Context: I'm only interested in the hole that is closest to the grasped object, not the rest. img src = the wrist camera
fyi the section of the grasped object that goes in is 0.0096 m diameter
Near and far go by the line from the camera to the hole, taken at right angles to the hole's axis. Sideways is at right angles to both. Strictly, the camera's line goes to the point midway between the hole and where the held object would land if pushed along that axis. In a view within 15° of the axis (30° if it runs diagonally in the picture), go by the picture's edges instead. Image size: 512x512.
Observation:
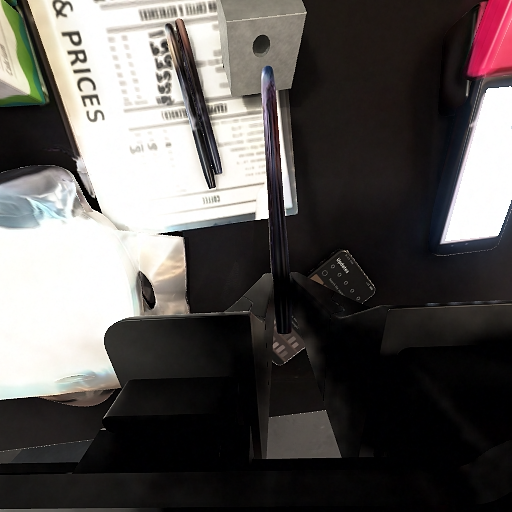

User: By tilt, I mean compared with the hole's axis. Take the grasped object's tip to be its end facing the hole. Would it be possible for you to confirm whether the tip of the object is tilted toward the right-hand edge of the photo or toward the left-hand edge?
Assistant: It is tilted toward the right-hand edge.

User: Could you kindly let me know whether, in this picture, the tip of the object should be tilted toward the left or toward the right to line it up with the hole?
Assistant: The tip should be tilted toward the left.

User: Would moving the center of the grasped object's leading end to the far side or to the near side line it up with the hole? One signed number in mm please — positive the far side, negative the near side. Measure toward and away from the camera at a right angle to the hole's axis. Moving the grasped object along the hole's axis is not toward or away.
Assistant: 2.5
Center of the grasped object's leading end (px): (267, 71)
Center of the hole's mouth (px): (261, 46)
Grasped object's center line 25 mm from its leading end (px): (269, 103)
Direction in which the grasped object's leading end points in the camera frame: [-0.04, -0.99, 0.17]
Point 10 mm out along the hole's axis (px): (264, 57)
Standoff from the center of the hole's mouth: 25.2 mm
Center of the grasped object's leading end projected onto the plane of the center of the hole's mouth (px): (258, 43)
